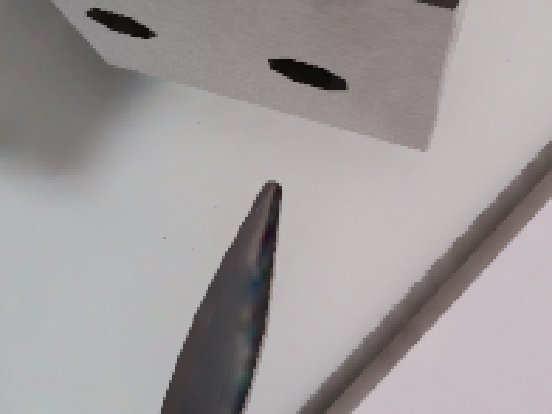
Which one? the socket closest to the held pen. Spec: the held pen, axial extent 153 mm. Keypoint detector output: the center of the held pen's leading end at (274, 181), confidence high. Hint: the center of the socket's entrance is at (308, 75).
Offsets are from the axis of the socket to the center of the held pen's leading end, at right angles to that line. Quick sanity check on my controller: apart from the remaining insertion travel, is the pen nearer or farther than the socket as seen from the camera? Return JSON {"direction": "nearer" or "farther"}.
{"direction": "nearer"}

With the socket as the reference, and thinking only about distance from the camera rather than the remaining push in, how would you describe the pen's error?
Closer to the camera than the target
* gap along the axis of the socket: 12 mm
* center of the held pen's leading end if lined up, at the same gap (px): (273, 185)
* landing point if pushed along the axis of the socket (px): (310, 66)
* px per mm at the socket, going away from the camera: 2.4
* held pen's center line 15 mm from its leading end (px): (227, 335)
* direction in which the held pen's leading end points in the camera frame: [0.29, -0.92, 0.27]
